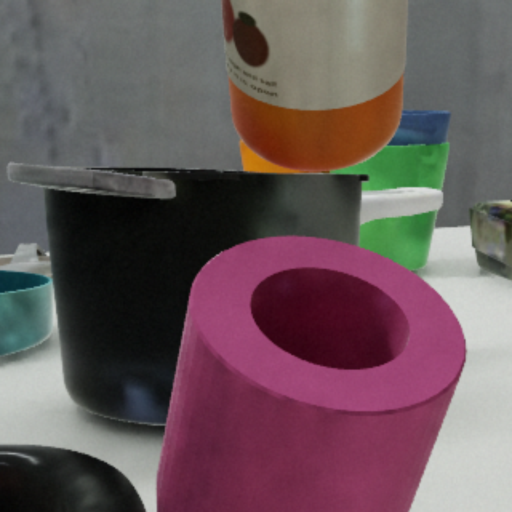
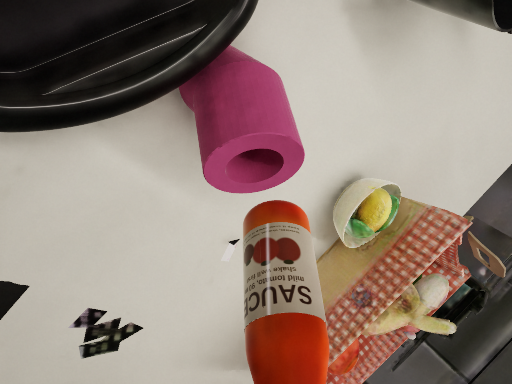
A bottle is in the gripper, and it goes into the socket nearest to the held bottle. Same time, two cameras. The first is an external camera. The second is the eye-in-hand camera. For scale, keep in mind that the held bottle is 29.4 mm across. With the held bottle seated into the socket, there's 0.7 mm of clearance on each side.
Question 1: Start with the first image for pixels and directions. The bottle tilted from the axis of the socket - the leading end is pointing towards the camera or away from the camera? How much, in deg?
8 degrees away

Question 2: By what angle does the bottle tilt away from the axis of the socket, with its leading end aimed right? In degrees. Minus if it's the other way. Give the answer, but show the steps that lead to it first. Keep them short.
Leading end at [317, 136]
20 mm back along its center line: [315, 32]
If it were straight, that would be at [343, 28]
The difference has a component of 26.2 px left
At about 6.19 px/mm, that's 26.2 / 6.19 = 4.2 mm
Its rear end leans asin(4.2 / 20) = 12° that way, so its leading end points right
Answer: 12

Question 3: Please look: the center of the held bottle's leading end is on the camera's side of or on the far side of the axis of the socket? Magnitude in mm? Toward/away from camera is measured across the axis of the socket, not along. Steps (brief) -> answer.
The first image: leading end at [317, 136], socket at [330, 316]
The second image: leading end at [274, 215], socket at [254, 167]
Let g be the gap along the axis, d the offset away from the first image's camera, and s the offset to the right in the first image
s ≈ -10.5 mm
In the first image it looks 29.3 mm out along the axis: 0.81 g + 0.59 d + 0.02 s = 29.3
In the second image it looks 3.9 mm across the axis (right is positive): 1.0 d - 0.08 s = 3.9
Solving: g = 34.2 mm, d = 3.1 mm
Answer: 3.1 mm to the far side
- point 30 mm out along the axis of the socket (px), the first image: [368, 181]
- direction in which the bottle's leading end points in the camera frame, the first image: [0.01, 0.73, 0.69]
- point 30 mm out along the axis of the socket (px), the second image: [266, 218]
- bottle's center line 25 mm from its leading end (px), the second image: [279, 264]
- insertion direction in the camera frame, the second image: [-0.19, -0.85, 0.49]
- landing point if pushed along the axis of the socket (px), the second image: [259, 154]
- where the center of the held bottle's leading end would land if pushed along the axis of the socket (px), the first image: [279, 292]

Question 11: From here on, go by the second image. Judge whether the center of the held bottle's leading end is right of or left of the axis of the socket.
right

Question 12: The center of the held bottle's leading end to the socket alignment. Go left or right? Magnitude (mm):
4.0 mm left
